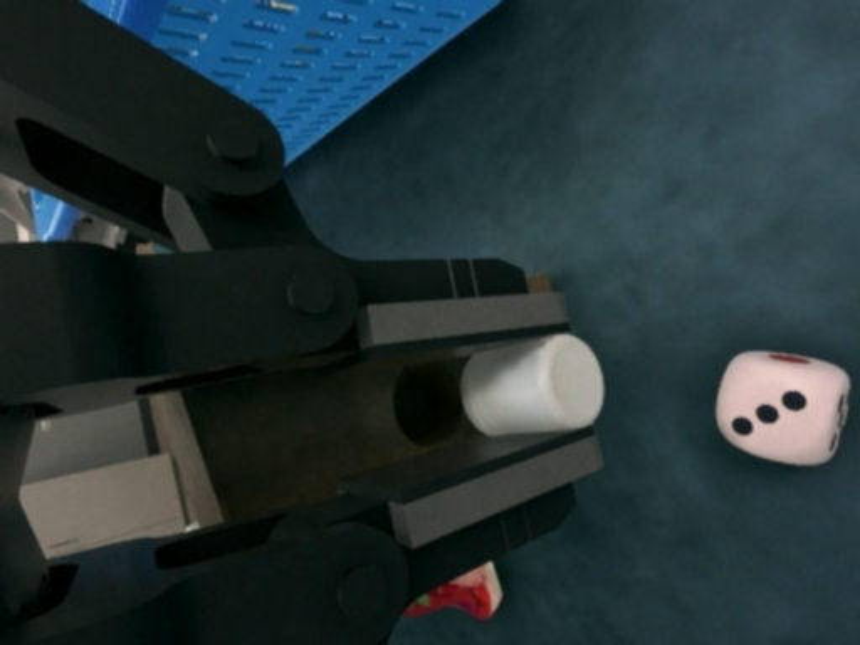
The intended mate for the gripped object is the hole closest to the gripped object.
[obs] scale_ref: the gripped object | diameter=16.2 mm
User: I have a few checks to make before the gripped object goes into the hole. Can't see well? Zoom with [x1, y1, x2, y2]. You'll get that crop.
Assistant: [320, 210, 670, 560]
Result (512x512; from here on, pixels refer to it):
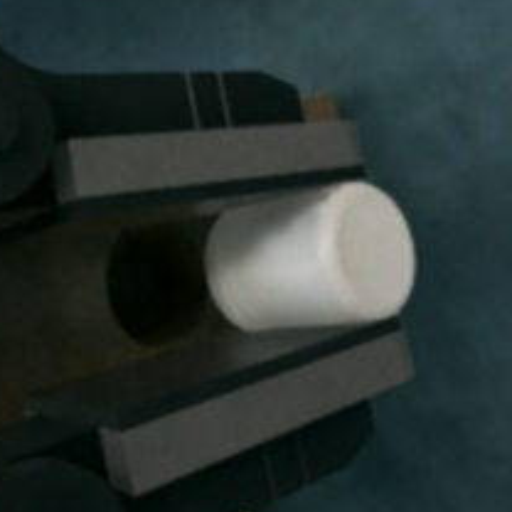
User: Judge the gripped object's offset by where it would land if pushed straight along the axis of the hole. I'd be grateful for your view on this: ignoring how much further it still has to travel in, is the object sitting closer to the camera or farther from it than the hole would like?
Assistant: farther
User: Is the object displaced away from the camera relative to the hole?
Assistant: Yes
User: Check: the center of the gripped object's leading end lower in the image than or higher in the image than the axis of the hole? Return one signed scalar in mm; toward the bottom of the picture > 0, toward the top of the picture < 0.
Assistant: -0.6
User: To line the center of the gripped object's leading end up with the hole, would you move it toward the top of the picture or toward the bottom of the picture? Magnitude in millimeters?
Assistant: Down, 0.6 mm
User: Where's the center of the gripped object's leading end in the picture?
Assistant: [254, 266]
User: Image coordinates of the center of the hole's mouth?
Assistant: [159, 281]
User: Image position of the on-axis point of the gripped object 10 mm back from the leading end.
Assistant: [314, 258]
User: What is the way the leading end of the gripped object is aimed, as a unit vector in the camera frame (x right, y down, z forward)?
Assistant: [-0.57, 0.21, 0.79]
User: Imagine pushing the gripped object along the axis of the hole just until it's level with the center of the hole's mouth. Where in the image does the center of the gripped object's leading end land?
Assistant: [177, 275]
